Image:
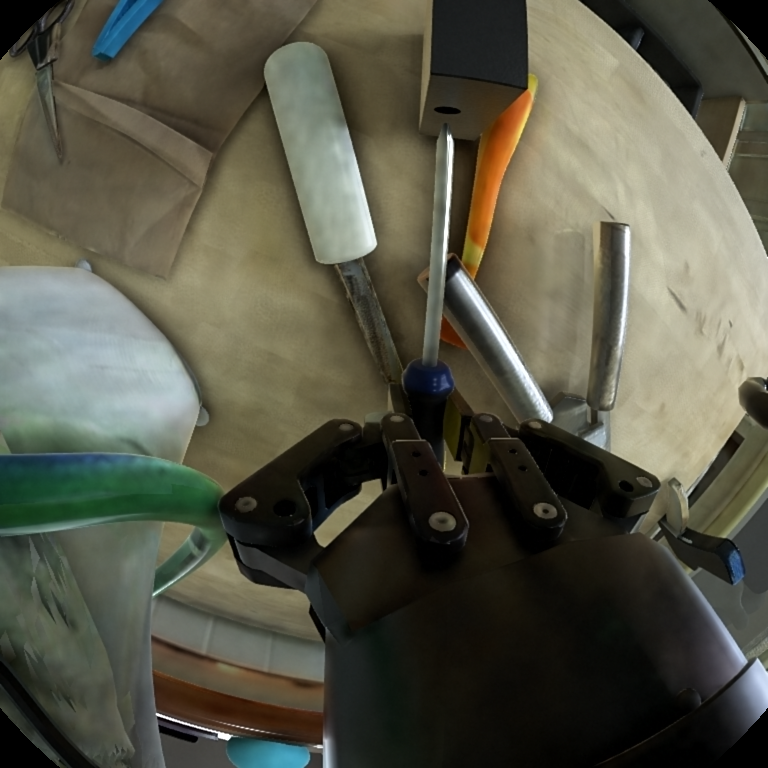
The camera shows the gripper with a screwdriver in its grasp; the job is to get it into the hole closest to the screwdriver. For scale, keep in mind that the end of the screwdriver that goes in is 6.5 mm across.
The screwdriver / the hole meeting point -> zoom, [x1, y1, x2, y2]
[380, 100, 500, 220]
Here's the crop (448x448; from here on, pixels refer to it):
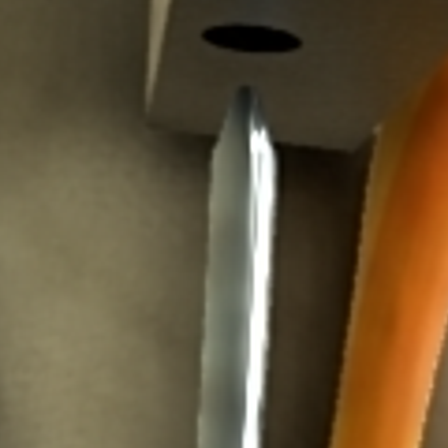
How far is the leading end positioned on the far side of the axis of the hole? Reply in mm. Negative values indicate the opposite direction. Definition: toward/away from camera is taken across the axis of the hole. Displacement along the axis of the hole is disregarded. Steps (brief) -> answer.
Leading end at [247, 87], hole at [251, 39]
Gap along the axis ≈ 2.5 mm
Pushed straight in, it lands at [248, 65]
Its miss has a component of 26.7 px away from the camera
Scale that way ≈ 2.81 px/mm
Offset = 26.7 / 2.81 = 9.5 mm
=> 9.5
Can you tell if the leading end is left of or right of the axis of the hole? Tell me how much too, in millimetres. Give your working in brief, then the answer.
Leading end at [247, 87], hole at [251, 39]
Gap along the axis ≈ 2.5 mm
Pushed straight in, it lands at [248, 65]
Its miss has a component of 1.9 px left
Scale that way ≈ 10.39 px/mm
Offset = 1.9 / 10.39 = 0.2 mm
=> left, 0.2 mm
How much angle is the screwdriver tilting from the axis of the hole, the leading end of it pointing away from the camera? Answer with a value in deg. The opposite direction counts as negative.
-1
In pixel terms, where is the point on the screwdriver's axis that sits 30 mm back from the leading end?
[235, 362]
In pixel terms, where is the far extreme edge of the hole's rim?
[250, 53]
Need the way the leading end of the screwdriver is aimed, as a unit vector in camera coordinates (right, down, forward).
[0.03, -0.88, -0.47]
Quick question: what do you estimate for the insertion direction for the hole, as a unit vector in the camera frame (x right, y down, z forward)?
[0.05, -0.88, -0.47]
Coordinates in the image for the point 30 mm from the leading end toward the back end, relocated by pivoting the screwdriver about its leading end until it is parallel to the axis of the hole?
[230, 362]
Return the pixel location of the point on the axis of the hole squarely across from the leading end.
[250, 62]
